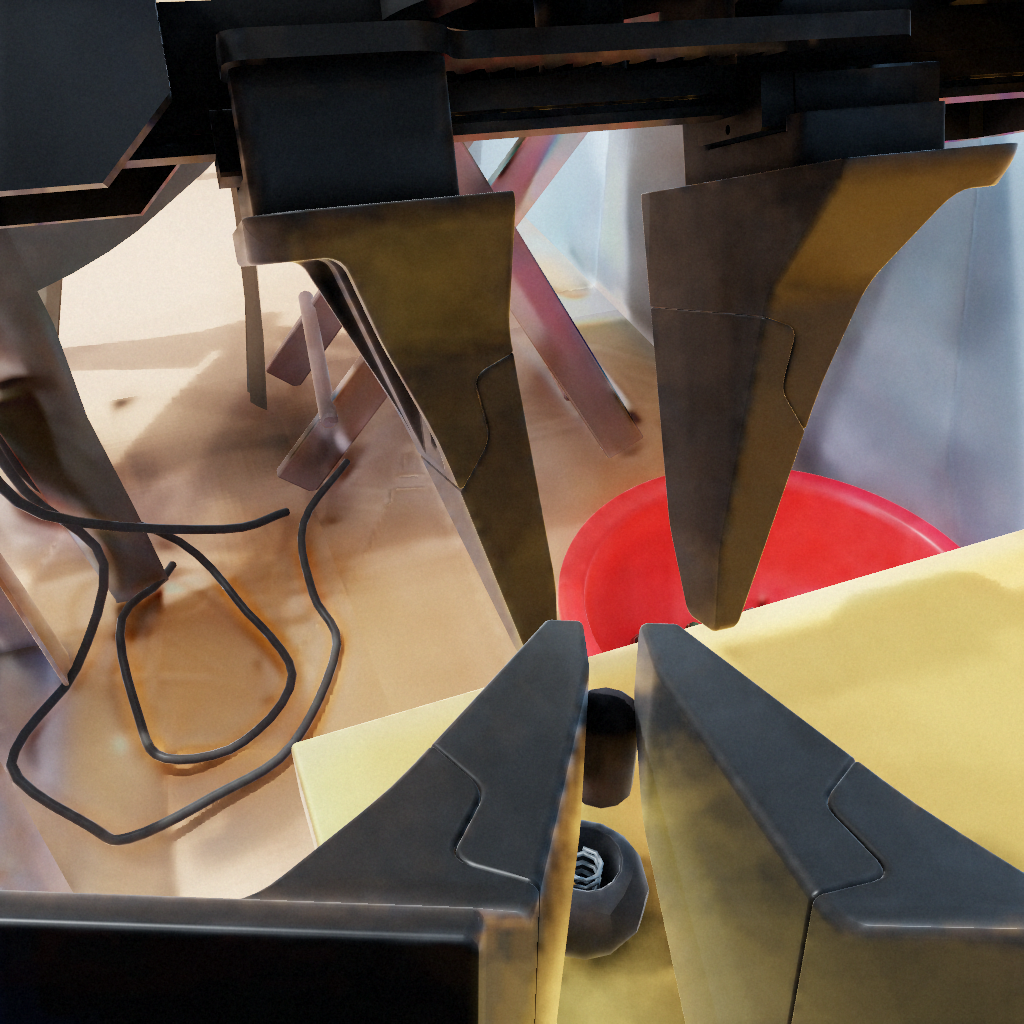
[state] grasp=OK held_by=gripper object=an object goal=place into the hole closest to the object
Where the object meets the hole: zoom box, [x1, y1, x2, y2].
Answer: [440, 620, 800, 980]
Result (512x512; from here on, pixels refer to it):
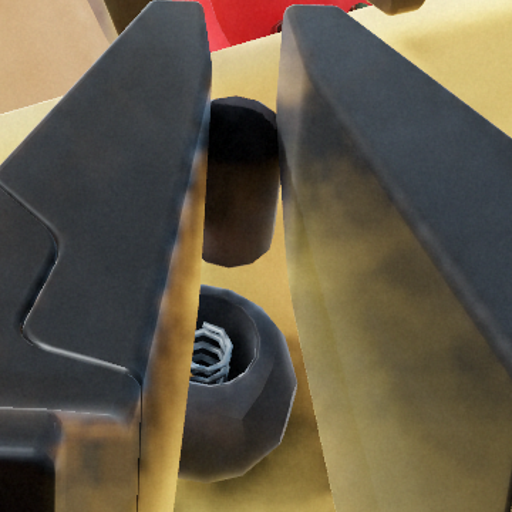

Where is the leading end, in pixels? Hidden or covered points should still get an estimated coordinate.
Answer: (227, 233)

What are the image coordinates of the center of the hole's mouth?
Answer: (207, 338)

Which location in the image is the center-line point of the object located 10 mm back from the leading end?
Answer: (235, 150)

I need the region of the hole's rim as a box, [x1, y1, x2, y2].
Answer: [159, 295, 255, 383]

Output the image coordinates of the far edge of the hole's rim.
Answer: (212, 296)

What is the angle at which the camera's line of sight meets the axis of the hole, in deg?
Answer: 32

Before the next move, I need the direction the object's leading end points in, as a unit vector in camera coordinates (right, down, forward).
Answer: [-0.01, 0.82, 0.57]

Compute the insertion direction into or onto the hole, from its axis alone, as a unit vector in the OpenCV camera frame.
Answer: [-0.01, 0.78, 0.62]

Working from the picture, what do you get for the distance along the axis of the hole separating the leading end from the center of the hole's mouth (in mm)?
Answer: 19.6

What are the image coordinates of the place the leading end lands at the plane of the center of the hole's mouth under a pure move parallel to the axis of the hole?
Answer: (213, 362)

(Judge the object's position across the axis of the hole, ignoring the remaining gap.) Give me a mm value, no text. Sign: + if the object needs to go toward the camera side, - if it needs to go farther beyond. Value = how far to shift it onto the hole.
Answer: -2.4

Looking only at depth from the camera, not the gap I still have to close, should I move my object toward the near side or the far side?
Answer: Toward the far side.

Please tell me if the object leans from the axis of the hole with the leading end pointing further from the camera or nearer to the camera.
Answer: Nearer

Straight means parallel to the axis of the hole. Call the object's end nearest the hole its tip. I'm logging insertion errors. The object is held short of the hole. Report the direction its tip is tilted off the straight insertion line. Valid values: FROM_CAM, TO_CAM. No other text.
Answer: TO_CAM
